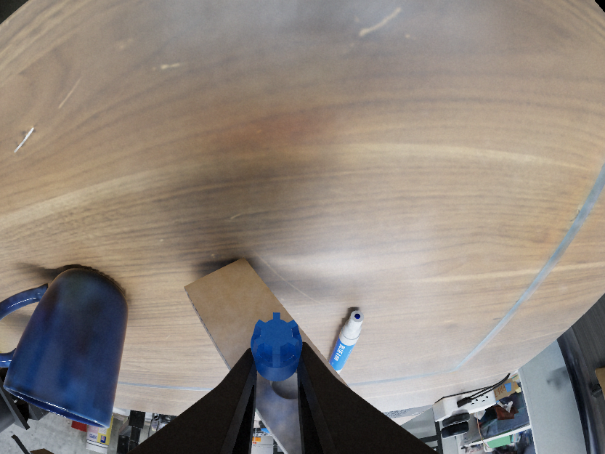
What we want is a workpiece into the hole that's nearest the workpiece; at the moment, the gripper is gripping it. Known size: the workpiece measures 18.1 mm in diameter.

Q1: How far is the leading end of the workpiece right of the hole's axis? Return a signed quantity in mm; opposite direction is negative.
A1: -6.3

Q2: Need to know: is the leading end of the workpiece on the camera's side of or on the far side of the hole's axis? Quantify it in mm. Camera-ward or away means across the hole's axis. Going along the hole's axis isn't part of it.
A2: far side, 1.4 mm

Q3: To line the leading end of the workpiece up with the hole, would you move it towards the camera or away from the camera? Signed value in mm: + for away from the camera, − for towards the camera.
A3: -1.4

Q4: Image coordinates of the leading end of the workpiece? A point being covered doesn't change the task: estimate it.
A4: [276, 361]

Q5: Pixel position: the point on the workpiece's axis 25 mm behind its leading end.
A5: [276, 336]

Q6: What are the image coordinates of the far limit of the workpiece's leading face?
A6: [277, 341]

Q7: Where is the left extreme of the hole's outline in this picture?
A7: [269, 378]

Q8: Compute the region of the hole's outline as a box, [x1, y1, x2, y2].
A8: [269, 360, 311, 399]

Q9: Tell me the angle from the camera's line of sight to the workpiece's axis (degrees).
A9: 19°

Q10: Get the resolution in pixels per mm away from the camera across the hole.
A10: 2.0

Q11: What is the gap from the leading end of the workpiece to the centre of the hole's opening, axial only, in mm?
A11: 19.8 mm

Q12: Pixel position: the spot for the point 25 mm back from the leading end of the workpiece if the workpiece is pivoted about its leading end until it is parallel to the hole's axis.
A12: [275, 333]

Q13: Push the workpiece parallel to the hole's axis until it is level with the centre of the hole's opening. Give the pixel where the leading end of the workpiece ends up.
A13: [277, 376]
